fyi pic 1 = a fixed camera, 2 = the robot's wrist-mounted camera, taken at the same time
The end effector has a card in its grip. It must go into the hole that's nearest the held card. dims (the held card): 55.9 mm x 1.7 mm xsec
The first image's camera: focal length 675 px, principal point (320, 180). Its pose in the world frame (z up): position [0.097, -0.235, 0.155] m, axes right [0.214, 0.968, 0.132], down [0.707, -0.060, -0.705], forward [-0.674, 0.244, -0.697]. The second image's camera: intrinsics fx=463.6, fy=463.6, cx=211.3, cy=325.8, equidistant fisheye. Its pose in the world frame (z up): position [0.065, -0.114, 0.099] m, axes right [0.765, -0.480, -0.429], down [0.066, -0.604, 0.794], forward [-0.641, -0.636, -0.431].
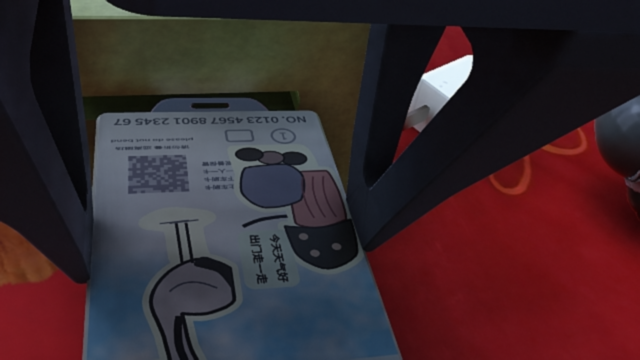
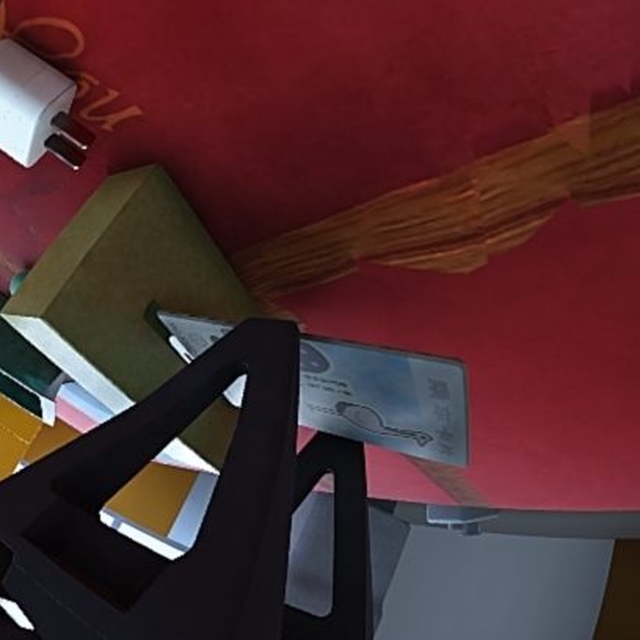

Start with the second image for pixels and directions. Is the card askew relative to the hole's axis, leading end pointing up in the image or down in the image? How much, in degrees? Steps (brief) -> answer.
Leading end at (185, 358)
50 mm back along its center line: (310, 389)
If it were straight, that would be at (313, 377)
The difference has a component of 11.9 px down in the image
At about 3.51 px/mm, that's 11.9 / 3.51 = 3.4 mm
Its rear end leans asin(3.4 / 50) = 4° that way, so its leading end points up in the image
=> 4° up
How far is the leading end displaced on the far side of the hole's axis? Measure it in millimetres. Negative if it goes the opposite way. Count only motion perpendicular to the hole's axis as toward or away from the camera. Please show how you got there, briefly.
The second image: leading end at (185, 358), hole at (195, 360)
The first image: leading end at (208, 98), hole at (186, 105)
Let g be the gap along the axis, d the offset away from the second image's camera, and s the offset downward in the second image
s ≈ -0.2 mm
In the second image it looks -3.4 mm out along the axis: 0.75 g + 0.66 d = -3.4
In the first image it looks 6.1 mm across the axis (right is positive): -0.92 d - 0.39 s = 6.1
Solving: g = 1.2 mm, d = -6.5 mm
=> -6.5
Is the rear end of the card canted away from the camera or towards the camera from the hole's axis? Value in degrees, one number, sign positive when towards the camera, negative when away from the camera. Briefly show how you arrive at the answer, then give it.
Leading end at (185, 358)
50 mm back along its center line: (310, 389)
If it were straight, that would be at (313, 377)
The difference has a component of 1.2 px towards the camera
At about 1.57 px/mm, that's 1.2 / 1.57 = 0.8 mm
Its rear end leans asin(0.8 / 50) = 1° that way, so its leading end points away from the camera
=> 1
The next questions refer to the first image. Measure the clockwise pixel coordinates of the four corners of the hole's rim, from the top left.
(60, 97), (301, 91), (298, 112), (64, 120)
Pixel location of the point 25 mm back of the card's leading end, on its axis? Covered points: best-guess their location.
(217, 159)
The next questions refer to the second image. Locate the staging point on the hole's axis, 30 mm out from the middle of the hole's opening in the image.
(264, 371)
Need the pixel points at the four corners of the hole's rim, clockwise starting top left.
(152, 297), (237, 395), (229, 411), (140, 315)
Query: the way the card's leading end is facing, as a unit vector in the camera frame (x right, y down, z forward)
[-0.74, -0.13, 0.66]
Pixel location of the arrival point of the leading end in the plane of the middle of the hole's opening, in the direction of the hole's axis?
(183, 358)
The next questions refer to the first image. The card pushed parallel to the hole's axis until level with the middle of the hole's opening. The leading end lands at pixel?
(208, 96)
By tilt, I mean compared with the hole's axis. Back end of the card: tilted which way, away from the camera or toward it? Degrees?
Toward the camera, 4°
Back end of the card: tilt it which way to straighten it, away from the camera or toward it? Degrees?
Away from the camera, 4°
